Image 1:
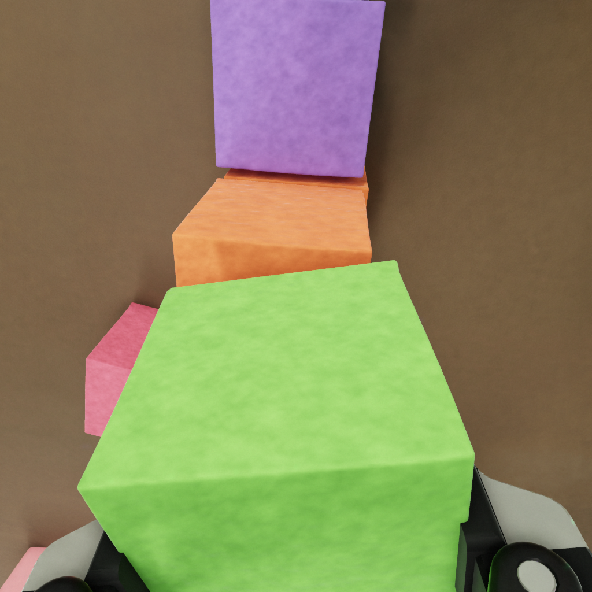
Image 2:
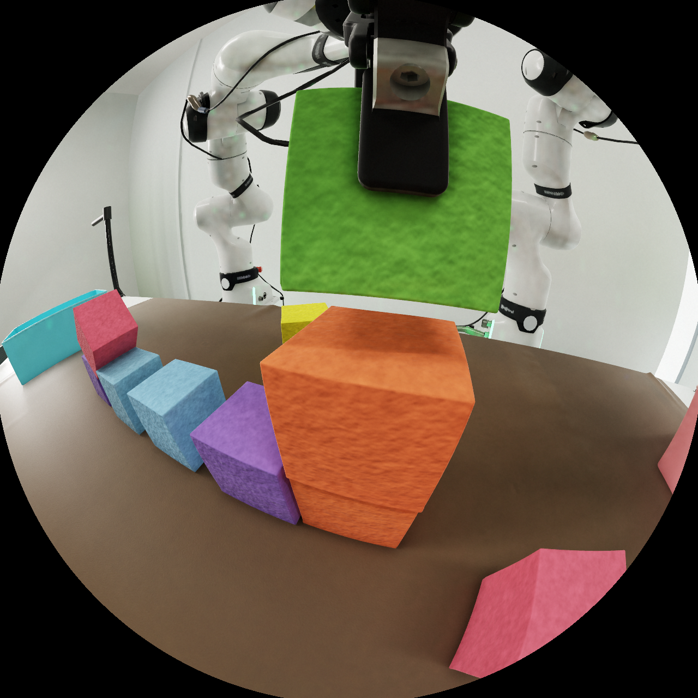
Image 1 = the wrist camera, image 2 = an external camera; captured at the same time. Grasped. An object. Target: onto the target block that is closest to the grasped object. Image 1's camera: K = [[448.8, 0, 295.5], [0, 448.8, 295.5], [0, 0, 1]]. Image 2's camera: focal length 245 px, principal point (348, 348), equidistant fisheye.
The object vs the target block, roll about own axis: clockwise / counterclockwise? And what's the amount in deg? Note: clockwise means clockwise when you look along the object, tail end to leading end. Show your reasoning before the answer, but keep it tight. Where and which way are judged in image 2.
Across its leading end, its midline runs from (308, 278) to (463, 294)
Matched to the target block, that would run from (313, 276) to (467, 297)
So it's rolled about 12° counterclockwise
Answer: Counterclockwise, 12°
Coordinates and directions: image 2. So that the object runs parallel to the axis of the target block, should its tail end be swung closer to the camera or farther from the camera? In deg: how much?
Closer, 4°
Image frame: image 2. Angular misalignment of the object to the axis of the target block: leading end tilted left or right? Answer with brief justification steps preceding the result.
Leading end at (387, 284)
30 mm back along its center line: (394, 206)
If it were straight, that would be at (391, 205)
The difference has a component of 3.1 px right
At about 2.75 px/mm, that's 3.1 / 2.75 = 1.1 mm
Its tail end leans asin(1.1 / 30) = 2° that way, so its leading end points left
Answer: Left
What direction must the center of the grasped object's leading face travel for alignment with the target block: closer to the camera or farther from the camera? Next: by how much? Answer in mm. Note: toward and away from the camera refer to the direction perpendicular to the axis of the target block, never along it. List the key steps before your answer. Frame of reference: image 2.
Image 2: leading end at (387, 284), target block at (381, 336)
Image 1: leading end at (297, 360), target block at (268, 327)
Let g be the gap along the axis, d the offset away from image 2's camera, and s the offset to the right in image 2
s ≈ 1.0 mm
In image 2 it looks 20.2 mm out along the axis: 0.92 g + 0.4 d = 20.2
In image 1 it looks 10.9 mm across the axis (right is positive): 0.96 d + 0.29 s = 10.9
Solving: g = 17.2 mm, d = 11.1 mm
Answer: Closer, 11.1 mm
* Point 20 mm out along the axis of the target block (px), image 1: (259, 364)
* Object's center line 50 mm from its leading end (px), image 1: (296, 516)
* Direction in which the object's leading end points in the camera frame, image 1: [0.00, -0.53, 0.85]
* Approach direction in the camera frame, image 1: [0.07, -0.50, 0.86]
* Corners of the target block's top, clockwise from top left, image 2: (257, 362), (331, 305), (456, 321), (479, 402)
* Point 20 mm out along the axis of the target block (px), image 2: (384, 282)
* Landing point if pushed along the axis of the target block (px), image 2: (384, 325)
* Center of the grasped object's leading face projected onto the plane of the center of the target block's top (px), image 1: (300, 328)
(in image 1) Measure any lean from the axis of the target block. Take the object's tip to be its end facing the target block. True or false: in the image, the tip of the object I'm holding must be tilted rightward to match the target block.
True
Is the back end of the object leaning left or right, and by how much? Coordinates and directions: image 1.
Right, 4°
